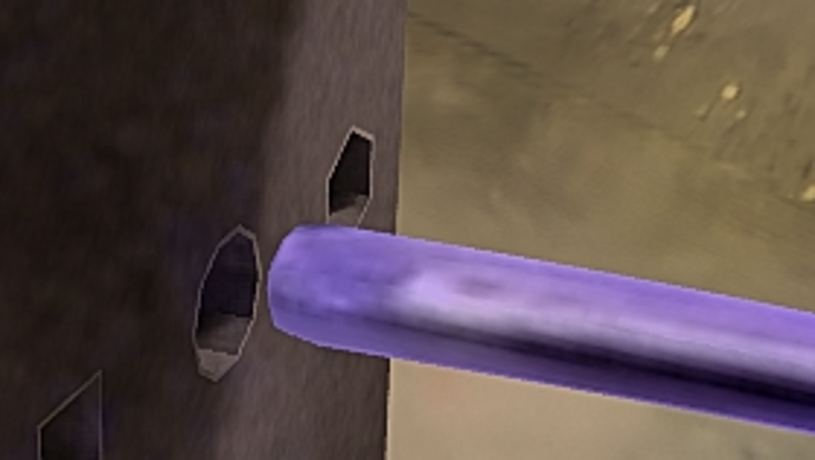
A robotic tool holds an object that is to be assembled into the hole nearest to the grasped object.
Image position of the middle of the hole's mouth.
(228, 303)
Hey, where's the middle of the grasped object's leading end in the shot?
(277, 275)
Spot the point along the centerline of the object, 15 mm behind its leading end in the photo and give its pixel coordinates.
(546, 330)
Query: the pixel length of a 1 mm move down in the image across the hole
17.7
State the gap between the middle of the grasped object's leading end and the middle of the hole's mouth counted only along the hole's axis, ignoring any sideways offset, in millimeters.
2.9
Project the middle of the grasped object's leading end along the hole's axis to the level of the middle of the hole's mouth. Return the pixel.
(224, 265)
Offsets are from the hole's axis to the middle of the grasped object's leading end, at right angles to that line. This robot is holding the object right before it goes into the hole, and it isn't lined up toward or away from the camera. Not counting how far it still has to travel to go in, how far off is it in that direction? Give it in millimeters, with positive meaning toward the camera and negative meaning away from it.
+1.7 mm
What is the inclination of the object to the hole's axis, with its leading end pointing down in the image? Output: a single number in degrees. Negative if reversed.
0
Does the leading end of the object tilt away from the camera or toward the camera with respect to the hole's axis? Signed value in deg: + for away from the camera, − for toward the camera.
0
